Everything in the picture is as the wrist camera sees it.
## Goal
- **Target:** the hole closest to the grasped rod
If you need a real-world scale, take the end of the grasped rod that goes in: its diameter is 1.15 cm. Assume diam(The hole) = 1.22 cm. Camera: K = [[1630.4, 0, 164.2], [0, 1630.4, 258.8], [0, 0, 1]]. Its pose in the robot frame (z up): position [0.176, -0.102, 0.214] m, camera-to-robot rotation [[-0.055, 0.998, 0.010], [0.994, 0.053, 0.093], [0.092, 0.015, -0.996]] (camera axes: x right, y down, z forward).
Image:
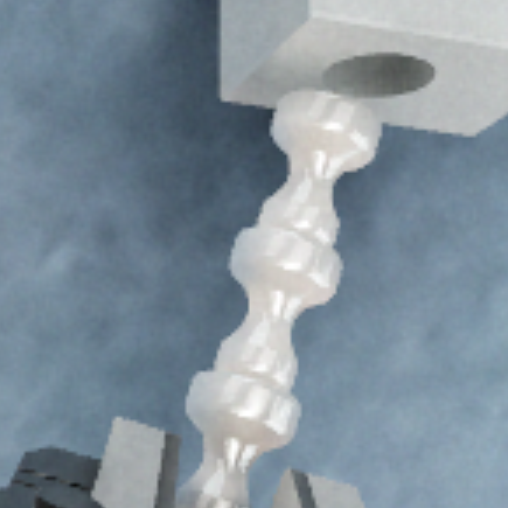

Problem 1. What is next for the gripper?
Swing the grasped rod's rear end 16 degrees to the right and 3 degrees further from the camera, pivoting on its leading end. Shift the grasped rod 5 mm to the right and 1 mm nearer to the camera. Then push it straight in.
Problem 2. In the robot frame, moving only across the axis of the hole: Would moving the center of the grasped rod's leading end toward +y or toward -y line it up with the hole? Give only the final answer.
+y
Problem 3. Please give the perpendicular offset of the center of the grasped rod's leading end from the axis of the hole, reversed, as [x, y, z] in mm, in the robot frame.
[-0.7, 4.8, 2.1]
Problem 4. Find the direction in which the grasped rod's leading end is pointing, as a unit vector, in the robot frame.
[-0.92, 0.27, -0.27]
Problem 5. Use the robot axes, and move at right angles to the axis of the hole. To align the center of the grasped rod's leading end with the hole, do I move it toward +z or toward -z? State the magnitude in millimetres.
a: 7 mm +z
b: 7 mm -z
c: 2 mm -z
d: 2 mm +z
d
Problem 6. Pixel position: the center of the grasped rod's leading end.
(331, 111)
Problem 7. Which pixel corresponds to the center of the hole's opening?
(378, 76)
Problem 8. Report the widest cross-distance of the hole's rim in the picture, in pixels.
114 px
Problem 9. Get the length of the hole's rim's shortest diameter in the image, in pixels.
44 px
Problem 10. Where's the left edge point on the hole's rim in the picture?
(321, 78)
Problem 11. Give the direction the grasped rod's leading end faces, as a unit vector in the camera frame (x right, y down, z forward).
[0.29, -0.91, 0.29]
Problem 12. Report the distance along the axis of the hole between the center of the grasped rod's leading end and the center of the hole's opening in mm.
3 mm
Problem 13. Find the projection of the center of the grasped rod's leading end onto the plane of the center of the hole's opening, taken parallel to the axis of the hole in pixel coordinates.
(330, 82)
